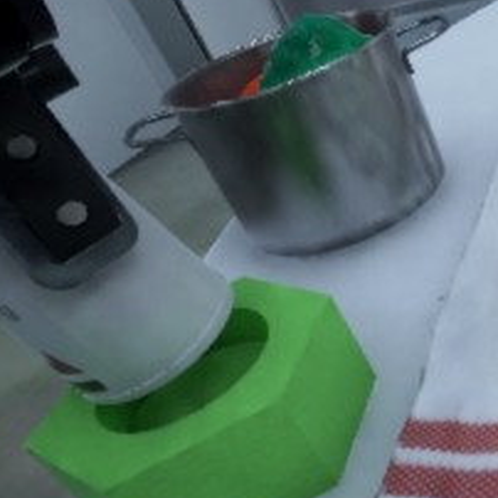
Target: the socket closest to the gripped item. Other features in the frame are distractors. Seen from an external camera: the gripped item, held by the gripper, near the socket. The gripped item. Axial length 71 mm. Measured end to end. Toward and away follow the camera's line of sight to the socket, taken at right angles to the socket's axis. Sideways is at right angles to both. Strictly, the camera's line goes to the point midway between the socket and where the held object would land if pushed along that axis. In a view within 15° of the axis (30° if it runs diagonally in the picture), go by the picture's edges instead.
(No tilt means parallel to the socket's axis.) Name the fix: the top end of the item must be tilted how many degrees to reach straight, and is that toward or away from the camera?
3 degrees away from the camera
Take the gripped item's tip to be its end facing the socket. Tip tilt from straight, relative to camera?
3° away from the camera.
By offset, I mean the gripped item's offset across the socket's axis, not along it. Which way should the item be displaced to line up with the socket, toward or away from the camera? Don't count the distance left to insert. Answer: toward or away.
toward
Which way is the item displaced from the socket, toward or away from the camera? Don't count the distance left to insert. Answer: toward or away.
away
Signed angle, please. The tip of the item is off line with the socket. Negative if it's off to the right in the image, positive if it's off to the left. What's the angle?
-8°
